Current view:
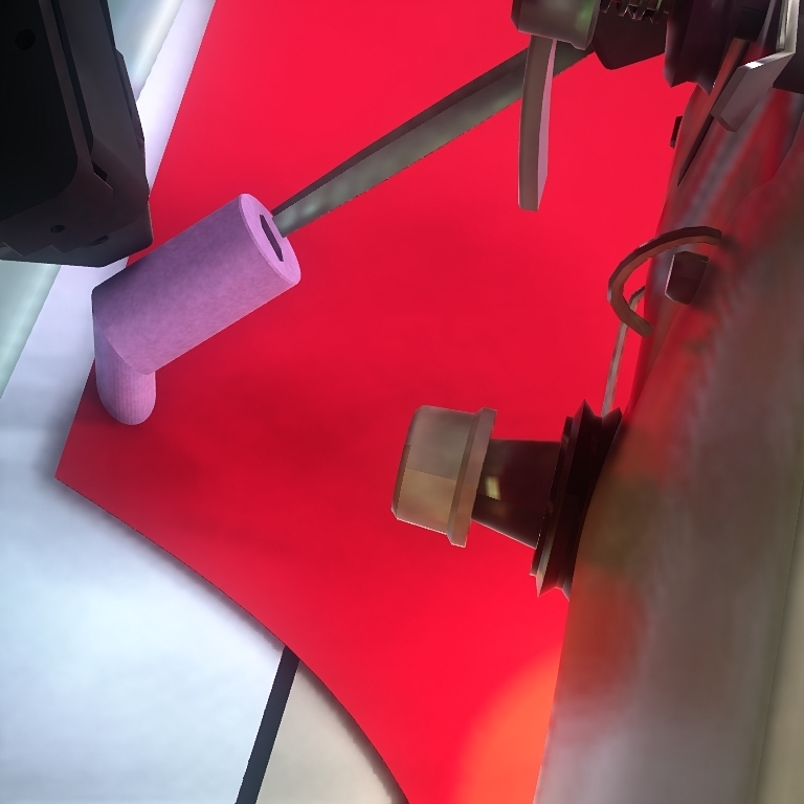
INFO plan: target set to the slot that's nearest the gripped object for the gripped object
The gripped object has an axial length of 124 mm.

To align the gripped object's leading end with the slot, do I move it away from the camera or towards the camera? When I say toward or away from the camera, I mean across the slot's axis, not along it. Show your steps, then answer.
Leading end at (275, 225), slot at (271, 237)
Gap along the axis ≈ 1.9 mm
Pushed straight in, it lands at (268, 229)
Its miss has a component of 1.9 px away from the camera
Scale that way ≈ 1.21 px/mm
Offset = 1.9 / 1.21 = 1.6 mm
=> towards
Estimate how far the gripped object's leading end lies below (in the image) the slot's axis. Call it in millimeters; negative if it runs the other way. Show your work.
Leading end at (275, 225), slot at (271, 237)
Gap along the axis ≈ 1.9 mm
Pushed straight in, it lands at (268, 229)
Its miss has a component of 8.3 px up in the image
Scale that way ≈ 4.57 px/mm
Offset = 8.3 / 4.57 = 1.8 mm
=> -1.8
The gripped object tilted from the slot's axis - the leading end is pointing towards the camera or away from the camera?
towards
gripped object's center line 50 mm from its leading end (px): (470, 105)
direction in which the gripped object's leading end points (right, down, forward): [-0.85, 0.51, 0.12]
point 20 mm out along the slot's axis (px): (346, 190)
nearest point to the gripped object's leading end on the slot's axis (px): (278, 233)
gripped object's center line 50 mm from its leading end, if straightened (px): (467, 105)
